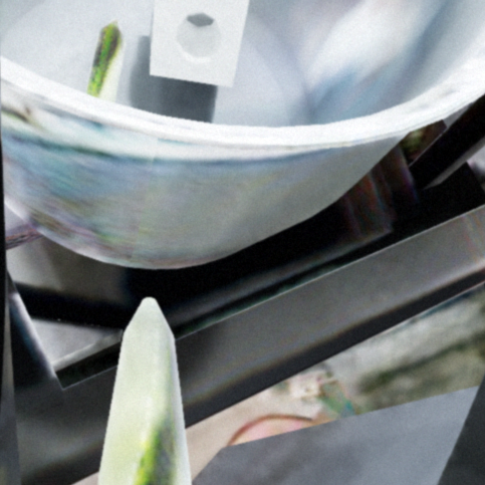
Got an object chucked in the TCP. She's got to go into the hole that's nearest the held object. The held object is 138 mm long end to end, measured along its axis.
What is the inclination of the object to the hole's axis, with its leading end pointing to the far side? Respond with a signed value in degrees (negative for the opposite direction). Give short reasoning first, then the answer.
Leading end at (149, 302)
50 mm back along its center line: (143, 462)
If it were straight, that would be at (129, 464)
The difference has a component of 2.3 px to the near side
At about 1.71 px/mm, that's 2.3 / 1.71 = 1.3 mm
Its tail end leans asin(1.3 / 50) = 1° that way, so its leading end points to the far side
=> +1

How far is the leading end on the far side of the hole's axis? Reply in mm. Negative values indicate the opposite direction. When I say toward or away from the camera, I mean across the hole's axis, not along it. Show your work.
Leading end at (149, 302), hole at (198, 39)
Gap along the axis ≈ 129.7 mm
Pushed straight in, it lands at (176, 77)
Its miss has a component of 41.1 px to the far side
Scale that way ≈ 2.65 px/mm
Offset = 41.1 / 2.65 = 15.5 mm
=> +15.5

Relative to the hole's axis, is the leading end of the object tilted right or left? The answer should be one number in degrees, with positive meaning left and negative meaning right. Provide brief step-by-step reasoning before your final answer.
Leading end at (149, 302)
50 mm back along its center line: (143, 462)
If it were straight, that would be at (129, 464)
The difference has a component of 13.6 px right
At about 4.37 px/mm, that's 13.6 / 4.37 = 3.1 mm
Its tail end leans asin(3.1 / 50) = 4° that way, so its leading end points left
=> +4

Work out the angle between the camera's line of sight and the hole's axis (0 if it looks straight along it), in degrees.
22°
